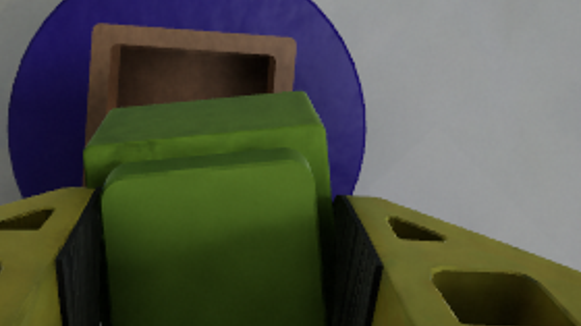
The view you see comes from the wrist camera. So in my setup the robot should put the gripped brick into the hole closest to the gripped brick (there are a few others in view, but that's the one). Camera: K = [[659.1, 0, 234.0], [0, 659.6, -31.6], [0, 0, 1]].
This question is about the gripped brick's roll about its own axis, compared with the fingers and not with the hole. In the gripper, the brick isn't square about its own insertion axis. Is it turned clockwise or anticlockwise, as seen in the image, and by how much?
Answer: anticlockwise, 8°
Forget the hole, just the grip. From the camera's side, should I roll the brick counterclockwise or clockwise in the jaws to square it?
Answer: clockwise
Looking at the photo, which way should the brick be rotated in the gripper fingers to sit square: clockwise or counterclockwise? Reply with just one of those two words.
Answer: clockwise
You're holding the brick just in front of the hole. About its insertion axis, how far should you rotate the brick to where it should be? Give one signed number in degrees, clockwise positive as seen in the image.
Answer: +10°
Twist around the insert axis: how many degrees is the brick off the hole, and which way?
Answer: 10°, counterclockwise
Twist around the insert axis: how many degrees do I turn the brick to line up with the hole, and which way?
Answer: 10°, clockwise
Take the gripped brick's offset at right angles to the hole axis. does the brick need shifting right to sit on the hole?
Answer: no
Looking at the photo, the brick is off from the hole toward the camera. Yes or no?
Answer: No
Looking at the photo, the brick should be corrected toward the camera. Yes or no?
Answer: Yes
